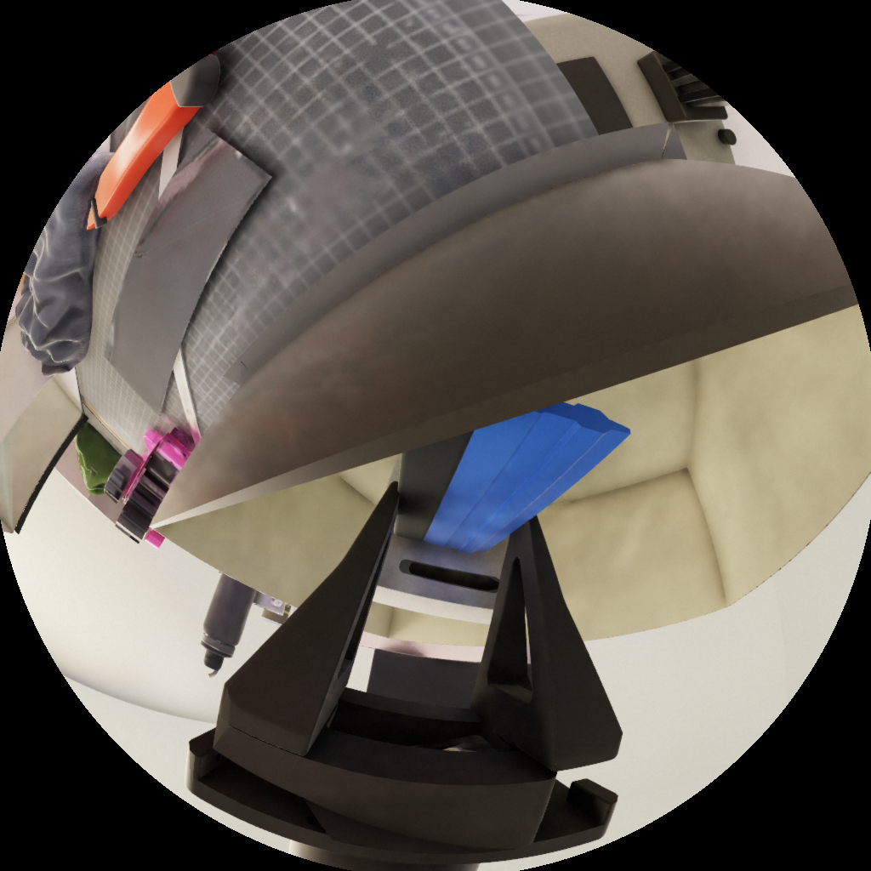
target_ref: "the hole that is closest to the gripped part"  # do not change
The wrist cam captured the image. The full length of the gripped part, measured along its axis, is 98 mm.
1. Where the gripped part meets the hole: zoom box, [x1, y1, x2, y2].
[270, 290, 630, 650]
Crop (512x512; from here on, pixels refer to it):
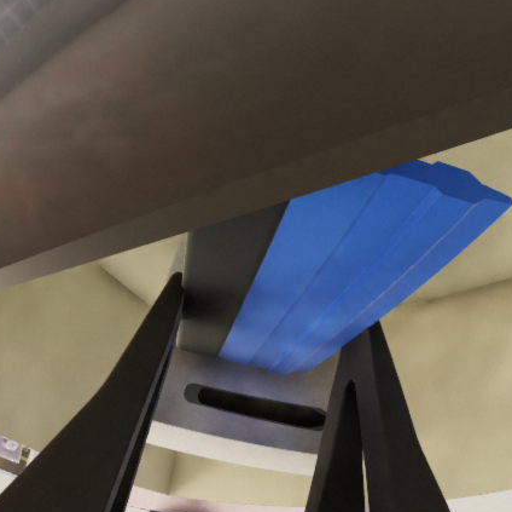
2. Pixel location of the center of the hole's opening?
[267, 410]
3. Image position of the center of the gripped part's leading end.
[242, 357]
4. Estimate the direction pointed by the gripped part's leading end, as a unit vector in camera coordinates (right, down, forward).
[-0.15, 0.54, 0.83]
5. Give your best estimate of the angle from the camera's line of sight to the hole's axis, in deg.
22
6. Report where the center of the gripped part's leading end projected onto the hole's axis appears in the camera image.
[269, 408]
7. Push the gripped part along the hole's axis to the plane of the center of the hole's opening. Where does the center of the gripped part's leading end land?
[240, 360]
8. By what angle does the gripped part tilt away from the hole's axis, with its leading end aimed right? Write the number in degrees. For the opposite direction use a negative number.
5
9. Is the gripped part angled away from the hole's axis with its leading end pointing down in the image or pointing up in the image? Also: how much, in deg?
7° up
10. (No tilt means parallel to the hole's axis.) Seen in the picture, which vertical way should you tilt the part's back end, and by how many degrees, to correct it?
Up, 7°
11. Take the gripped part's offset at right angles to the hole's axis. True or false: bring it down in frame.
True
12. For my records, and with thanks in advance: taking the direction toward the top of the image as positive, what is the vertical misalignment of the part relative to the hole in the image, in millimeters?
+16.3 mm
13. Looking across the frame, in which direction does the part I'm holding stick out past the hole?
To the left.
